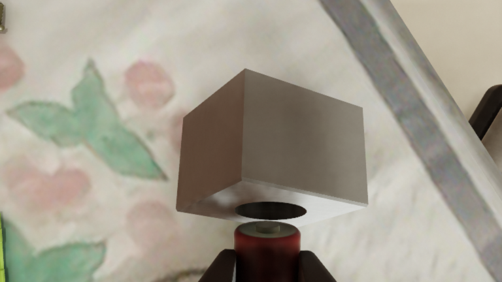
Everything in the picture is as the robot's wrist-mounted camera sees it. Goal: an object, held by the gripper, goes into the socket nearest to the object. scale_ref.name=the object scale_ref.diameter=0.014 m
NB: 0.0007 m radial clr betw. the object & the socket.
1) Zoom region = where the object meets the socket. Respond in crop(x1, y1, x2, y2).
crop(160, 112, 330, 282)
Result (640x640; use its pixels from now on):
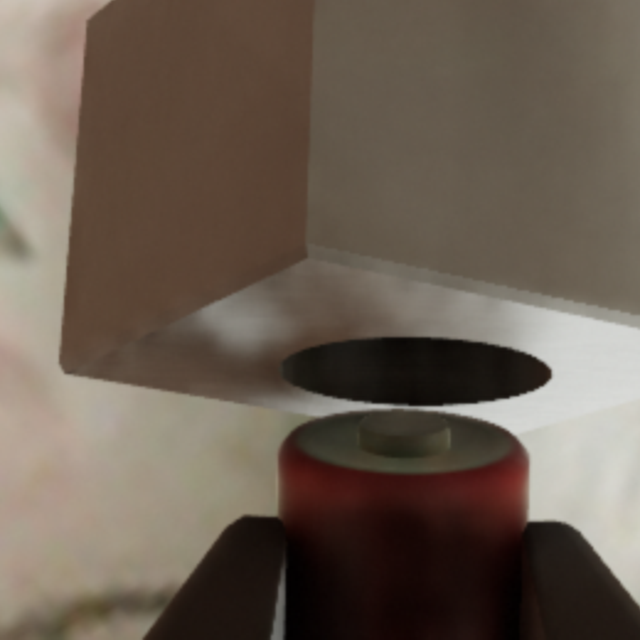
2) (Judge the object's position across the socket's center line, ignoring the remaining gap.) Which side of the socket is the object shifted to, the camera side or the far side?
The camera side, 1.5 mm.
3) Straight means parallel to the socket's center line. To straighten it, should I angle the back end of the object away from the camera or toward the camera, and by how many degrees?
Toward the camera, 29 degrees
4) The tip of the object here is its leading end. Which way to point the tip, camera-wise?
Away from the camera.
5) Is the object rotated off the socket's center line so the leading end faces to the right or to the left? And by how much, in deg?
0 degrees
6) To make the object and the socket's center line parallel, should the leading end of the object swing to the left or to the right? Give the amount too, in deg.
0 degrees
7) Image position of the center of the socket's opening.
[415, 373]
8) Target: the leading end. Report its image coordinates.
[404, 419]
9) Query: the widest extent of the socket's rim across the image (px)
273
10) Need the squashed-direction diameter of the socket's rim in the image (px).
69
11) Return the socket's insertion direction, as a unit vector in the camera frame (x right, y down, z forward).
[0.03, -0.93, 0.38]
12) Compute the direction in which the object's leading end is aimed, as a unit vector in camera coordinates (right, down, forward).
[0.02, -0.99, -0.12]
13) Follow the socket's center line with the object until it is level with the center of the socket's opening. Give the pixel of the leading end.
[405, 366]
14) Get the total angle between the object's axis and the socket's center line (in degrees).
29
